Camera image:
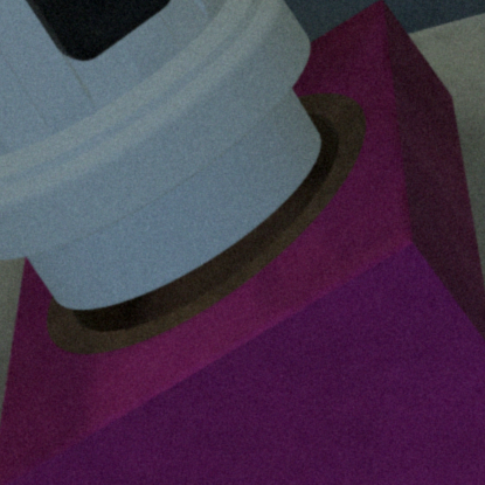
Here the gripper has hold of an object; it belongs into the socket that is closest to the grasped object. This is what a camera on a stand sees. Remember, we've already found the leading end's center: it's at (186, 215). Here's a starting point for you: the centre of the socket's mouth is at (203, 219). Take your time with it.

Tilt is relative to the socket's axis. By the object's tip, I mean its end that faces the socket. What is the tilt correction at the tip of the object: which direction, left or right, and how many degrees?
Right, 5°
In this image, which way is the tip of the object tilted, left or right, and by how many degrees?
Left, 5 degrees
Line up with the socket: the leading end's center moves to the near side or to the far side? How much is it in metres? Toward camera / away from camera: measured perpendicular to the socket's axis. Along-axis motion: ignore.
0.0022 m to the far side
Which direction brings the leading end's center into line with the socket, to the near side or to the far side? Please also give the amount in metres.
0.0022 m to the far side
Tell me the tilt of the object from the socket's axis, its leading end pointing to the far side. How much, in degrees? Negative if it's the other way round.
-3
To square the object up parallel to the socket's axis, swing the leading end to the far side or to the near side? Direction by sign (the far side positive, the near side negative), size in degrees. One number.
+3
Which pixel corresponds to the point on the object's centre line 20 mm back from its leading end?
(130, 128)
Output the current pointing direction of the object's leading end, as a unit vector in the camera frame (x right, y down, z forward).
[0.51, 0.81, 0.28]
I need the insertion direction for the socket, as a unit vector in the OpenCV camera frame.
[0.57, 0.75, 0.33]
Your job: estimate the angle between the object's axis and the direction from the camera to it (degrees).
72
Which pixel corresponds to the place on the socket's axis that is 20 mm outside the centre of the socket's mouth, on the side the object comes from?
(142, 139)
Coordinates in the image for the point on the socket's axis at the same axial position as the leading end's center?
(192, 205)
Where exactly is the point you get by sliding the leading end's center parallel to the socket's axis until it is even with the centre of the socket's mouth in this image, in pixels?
(197, 229)
